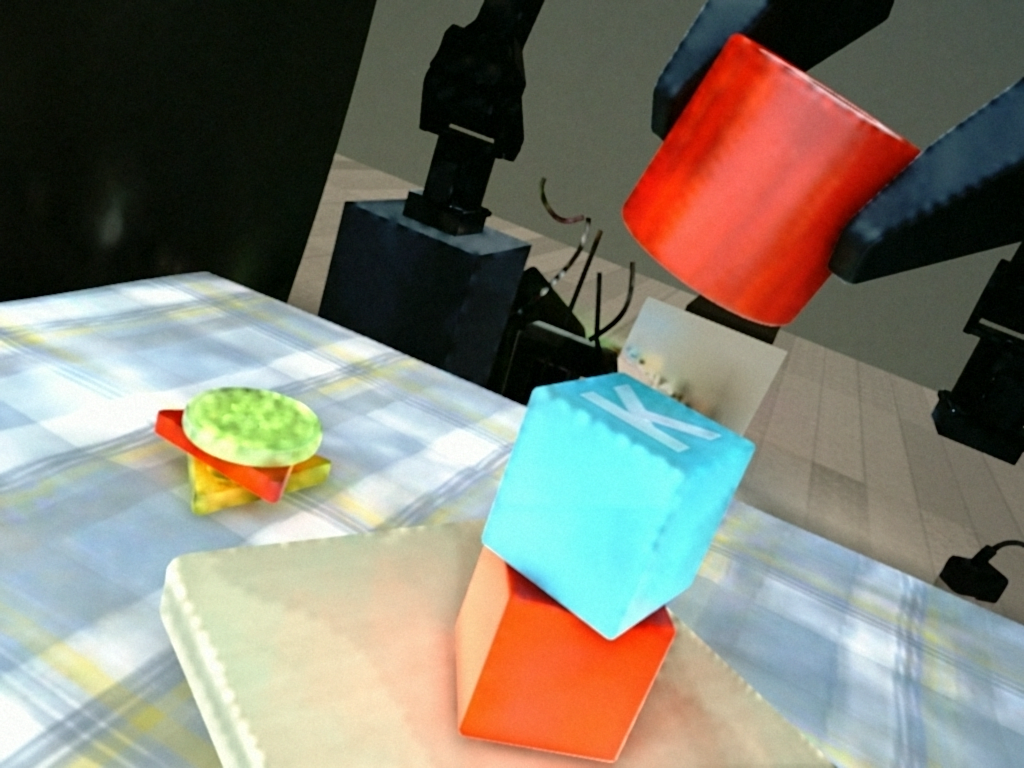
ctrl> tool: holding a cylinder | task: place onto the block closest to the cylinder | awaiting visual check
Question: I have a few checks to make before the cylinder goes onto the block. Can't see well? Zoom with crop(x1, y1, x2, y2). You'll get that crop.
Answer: crop(360, 20, 980, 640)
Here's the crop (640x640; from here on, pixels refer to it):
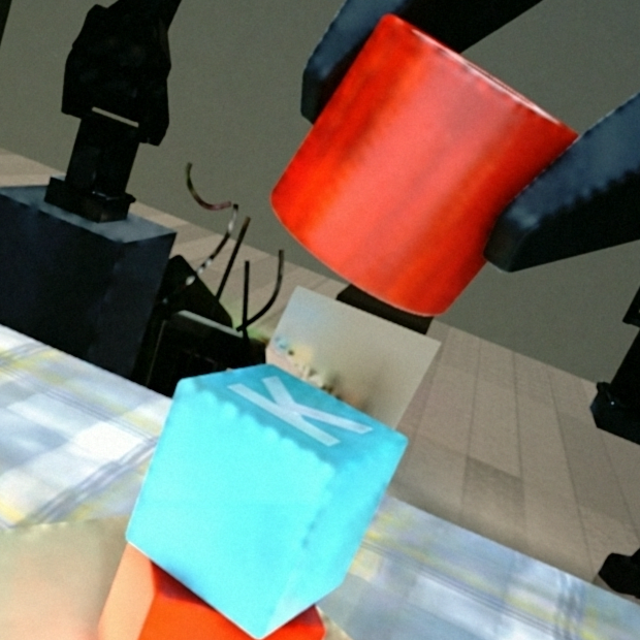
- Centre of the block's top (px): x=298, y=408
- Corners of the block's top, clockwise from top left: x=176, y=377, x=270, y=360, x=413, y=438, x=334, y=472

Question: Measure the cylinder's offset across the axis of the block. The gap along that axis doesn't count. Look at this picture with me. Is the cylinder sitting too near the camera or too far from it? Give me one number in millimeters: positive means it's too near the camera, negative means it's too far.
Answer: +3.0 mm

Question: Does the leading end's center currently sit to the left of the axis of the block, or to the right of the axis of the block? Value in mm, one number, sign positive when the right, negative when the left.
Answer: -0.8

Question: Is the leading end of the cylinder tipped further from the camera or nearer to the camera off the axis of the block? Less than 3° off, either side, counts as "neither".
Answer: Further
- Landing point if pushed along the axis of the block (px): x=291, y=412

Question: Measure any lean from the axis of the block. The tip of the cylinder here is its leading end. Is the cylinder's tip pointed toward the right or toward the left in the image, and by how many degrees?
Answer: Toward the left, 14°

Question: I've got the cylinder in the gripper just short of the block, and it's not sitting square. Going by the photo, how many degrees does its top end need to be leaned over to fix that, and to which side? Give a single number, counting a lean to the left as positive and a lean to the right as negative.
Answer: 14°
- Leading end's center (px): x=357, y=251
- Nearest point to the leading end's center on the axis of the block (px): x=363, y=251
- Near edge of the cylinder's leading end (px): x=341, y=278
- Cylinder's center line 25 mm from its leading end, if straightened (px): x=427, y=78
